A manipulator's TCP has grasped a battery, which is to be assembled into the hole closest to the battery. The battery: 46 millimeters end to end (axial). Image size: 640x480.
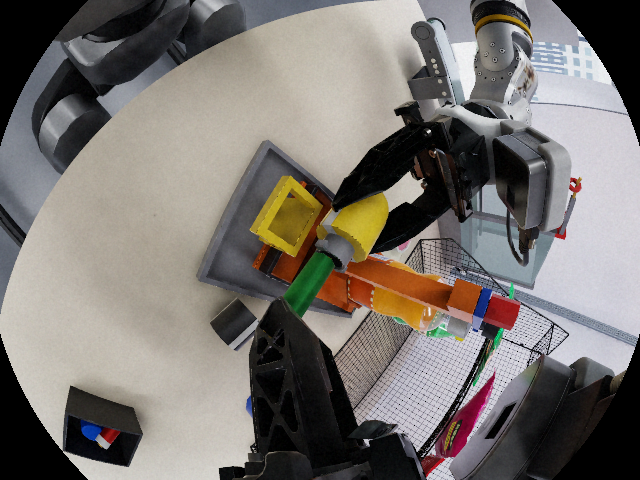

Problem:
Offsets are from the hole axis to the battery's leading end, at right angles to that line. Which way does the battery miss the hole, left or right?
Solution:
left
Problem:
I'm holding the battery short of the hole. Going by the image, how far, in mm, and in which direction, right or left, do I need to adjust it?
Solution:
2.6 mm, right
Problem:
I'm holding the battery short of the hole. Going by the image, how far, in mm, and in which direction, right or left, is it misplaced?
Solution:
2.6 mm, left
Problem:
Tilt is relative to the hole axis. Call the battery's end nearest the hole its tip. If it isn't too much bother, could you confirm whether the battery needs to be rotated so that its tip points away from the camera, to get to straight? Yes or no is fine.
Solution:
No
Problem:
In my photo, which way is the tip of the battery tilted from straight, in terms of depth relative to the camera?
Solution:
Away from the camera
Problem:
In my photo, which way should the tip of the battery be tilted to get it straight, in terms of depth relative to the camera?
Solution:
Toward the camera
